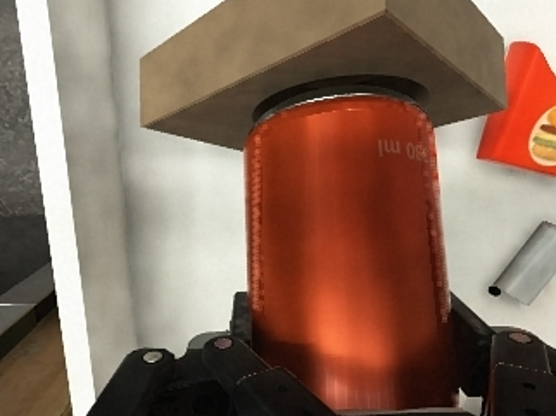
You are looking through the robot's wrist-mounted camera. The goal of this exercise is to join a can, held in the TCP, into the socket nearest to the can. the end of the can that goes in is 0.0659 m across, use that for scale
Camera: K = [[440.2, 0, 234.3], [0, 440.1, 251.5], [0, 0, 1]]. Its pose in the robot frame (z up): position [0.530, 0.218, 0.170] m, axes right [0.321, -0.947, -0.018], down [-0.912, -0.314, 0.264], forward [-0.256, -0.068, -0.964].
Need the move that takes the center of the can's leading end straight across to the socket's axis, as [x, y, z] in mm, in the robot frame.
[-1.8, -5.2, -10.9]

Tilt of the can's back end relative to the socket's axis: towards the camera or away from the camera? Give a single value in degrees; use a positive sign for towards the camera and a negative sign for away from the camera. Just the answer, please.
5

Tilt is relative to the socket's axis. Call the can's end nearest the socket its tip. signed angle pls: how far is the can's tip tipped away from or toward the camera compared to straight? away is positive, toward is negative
+5°

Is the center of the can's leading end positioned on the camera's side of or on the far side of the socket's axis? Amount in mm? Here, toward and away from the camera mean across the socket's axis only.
12.1 mm to the camera's side

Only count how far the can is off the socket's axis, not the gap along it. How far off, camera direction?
12.1 mm too close to the camera.

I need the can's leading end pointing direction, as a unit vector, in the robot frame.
[0.86, 0.33, -0.40]

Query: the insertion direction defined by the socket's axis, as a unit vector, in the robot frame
[0.89, 0.34, -0.31]

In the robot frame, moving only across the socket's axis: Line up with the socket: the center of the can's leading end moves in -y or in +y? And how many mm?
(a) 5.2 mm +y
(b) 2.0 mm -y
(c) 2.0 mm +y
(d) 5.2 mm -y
d

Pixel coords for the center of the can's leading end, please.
(332, 120)

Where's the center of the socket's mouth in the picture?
(337, 112)

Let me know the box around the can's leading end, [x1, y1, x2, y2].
[257, 81, 413, 148]

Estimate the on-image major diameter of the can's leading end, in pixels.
157

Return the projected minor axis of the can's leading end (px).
63

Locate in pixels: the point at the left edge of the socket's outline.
(253, 122)

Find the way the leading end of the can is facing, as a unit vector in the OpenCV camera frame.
[-0.03, -0.99, 0.14]

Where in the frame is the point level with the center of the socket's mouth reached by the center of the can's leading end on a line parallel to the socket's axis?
(331, 101)

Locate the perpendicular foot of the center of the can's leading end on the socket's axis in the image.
(337, 130)
